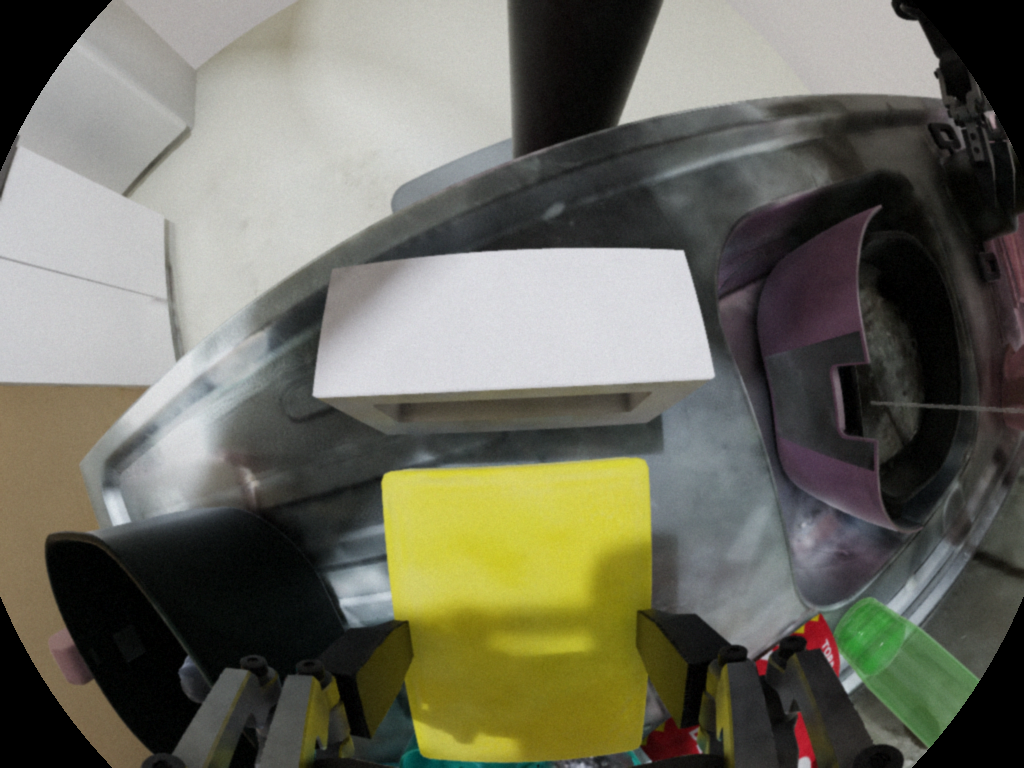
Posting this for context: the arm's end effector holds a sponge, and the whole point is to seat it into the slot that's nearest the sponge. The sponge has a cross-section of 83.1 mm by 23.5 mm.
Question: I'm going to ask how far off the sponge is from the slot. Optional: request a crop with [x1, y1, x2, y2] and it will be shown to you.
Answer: [230, 248, 750, 768]
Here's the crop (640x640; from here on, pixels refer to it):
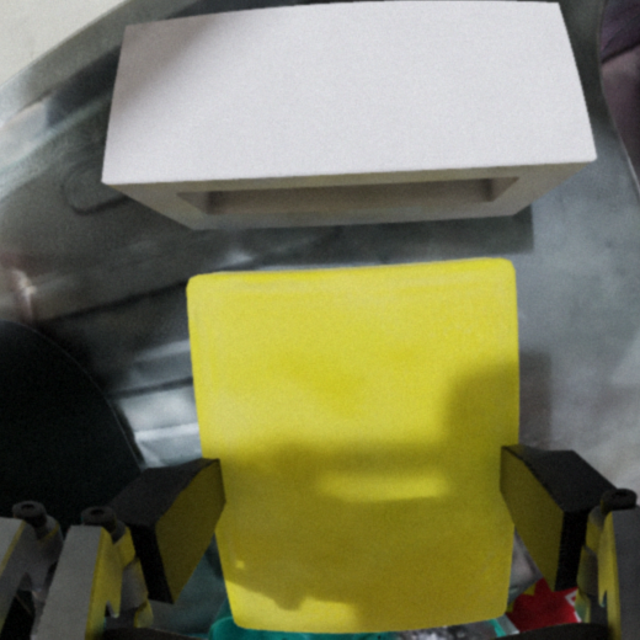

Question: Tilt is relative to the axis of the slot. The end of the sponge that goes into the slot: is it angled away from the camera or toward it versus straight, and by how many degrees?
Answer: Toward the camera, 7°

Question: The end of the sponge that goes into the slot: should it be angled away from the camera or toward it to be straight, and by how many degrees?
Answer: Away from the camera, 7°

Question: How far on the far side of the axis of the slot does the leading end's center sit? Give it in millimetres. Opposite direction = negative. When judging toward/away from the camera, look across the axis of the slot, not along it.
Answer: 1

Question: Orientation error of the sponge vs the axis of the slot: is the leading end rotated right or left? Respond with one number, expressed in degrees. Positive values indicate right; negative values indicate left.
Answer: -1

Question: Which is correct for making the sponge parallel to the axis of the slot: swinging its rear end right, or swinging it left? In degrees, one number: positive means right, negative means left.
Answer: -1

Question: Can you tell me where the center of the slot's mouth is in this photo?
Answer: (347, 198)

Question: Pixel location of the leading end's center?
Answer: (349, 268)

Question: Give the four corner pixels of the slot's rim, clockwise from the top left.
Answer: (172, 192), (521, 176), (492, 201), (207, 215)

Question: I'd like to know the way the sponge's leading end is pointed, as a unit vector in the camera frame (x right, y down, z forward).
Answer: [-0.06, -0.98, 0.17]

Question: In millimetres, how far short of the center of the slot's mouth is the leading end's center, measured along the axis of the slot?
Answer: 19 mm

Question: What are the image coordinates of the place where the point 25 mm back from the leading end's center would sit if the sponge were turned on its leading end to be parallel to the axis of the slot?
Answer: (353, 362)

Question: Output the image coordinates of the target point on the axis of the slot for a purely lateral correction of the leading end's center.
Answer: (350, 267)

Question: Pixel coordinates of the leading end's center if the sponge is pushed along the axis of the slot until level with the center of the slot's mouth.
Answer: (346, 199)
